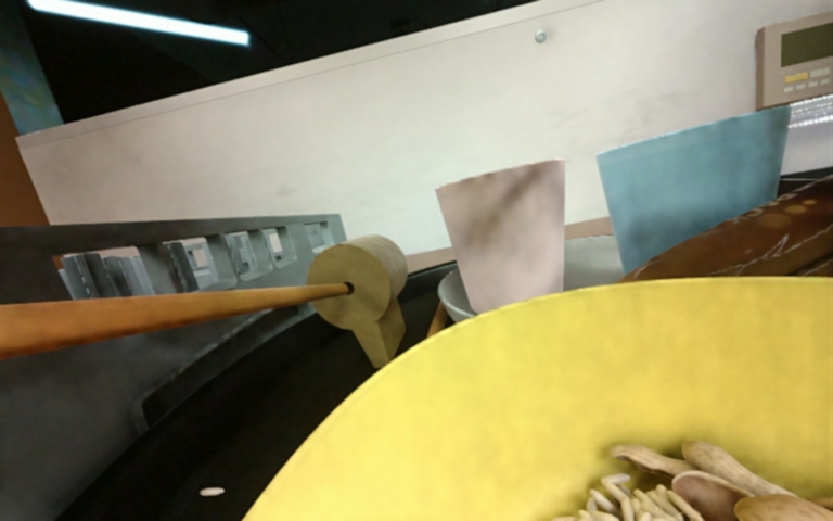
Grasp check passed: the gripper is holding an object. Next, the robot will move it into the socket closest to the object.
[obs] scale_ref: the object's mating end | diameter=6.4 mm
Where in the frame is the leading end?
[344, 289]

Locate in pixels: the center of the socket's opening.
[347, 288]

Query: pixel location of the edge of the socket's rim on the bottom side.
[347, 295]

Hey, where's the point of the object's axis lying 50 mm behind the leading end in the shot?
[268, 298]

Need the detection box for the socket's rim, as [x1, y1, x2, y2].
[340, 281, 354, 295]

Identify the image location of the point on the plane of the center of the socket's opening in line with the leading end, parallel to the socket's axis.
[349, 285]

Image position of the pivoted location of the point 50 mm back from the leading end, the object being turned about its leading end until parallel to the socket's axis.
[278, 337]

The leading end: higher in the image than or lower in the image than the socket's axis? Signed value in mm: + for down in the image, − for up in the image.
-1.7

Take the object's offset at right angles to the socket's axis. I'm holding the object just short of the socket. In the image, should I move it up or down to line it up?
down

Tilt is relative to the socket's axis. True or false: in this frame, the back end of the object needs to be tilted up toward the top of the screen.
False

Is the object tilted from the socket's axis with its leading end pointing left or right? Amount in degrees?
right, 4 degrees

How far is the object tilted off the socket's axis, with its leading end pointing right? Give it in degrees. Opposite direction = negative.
4
